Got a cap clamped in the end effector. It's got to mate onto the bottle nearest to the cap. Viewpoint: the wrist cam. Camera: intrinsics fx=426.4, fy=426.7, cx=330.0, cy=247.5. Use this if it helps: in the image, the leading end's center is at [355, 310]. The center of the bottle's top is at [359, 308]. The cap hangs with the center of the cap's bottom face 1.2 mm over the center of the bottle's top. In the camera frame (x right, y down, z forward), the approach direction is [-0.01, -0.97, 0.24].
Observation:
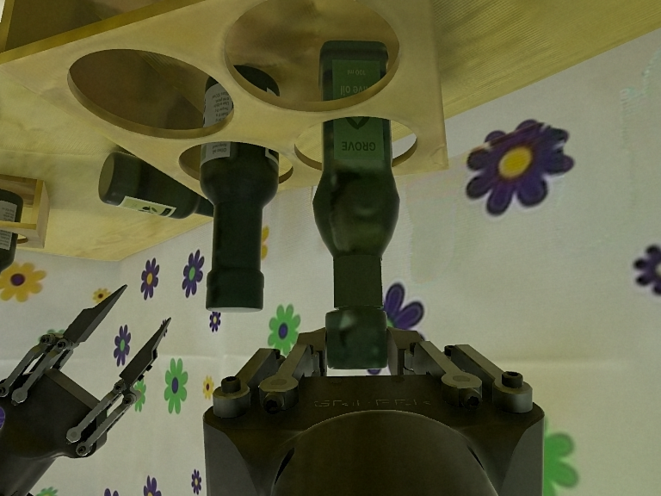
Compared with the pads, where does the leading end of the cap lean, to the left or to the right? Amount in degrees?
0°
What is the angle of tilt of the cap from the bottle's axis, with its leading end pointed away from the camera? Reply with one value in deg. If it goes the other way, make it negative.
-1
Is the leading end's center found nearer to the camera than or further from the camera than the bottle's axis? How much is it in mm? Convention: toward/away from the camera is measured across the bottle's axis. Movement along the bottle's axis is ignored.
Can't tell exactly from this view: somewhere between 1.0 mm nearer and 20.0 mm further. A closer look or another angle would help.
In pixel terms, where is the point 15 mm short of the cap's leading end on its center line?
[356, 340]
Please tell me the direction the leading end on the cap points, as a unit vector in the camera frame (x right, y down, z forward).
[-0.02, -0.97, 0.23]
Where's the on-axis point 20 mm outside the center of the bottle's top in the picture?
[360, 348]
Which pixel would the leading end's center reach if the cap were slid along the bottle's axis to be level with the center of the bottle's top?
[355, 308]
